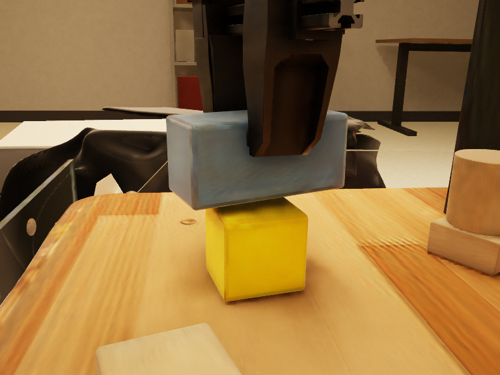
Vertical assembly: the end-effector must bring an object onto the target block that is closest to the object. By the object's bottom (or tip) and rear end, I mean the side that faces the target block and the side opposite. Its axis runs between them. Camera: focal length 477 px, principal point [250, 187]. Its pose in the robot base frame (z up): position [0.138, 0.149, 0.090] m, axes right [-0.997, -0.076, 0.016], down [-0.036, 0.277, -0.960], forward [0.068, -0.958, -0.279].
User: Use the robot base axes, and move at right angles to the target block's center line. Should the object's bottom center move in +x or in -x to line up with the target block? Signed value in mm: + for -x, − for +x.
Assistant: 0

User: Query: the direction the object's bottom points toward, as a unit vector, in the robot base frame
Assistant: [-0.02, 0.00, -1.00]

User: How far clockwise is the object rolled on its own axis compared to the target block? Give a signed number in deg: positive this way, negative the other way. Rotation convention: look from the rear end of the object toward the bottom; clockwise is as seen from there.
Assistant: -8.0

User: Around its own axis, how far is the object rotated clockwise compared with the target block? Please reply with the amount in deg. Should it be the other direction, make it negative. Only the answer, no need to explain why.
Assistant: -8.0

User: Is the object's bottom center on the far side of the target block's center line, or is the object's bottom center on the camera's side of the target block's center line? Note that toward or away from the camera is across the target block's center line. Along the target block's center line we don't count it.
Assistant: Far side

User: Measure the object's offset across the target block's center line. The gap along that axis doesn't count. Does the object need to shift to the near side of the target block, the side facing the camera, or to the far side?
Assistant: near

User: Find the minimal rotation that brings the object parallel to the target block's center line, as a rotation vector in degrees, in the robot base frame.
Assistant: [0, -1, 0]

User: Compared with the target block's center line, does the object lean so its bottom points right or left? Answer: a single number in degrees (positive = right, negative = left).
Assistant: 1.4

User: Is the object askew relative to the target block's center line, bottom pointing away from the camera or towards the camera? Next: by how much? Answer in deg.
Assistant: Towards, 0.1°
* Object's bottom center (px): [257, 189]
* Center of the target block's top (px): [254, 205]
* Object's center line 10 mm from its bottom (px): [256, 163]
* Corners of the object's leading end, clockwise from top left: [168, 190], [304, 171], [346, 188], [193, 212]
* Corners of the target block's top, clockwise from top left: [204, 197], [279, 191], [310, 214], [223, 223]
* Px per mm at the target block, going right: 2.8
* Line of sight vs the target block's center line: 71.6°
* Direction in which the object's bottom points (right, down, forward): [0.01, 0.96, 0.28]
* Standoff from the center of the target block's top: 4 mm
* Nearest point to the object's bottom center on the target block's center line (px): [254, 196]
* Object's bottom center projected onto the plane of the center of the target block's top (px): [256, 198]
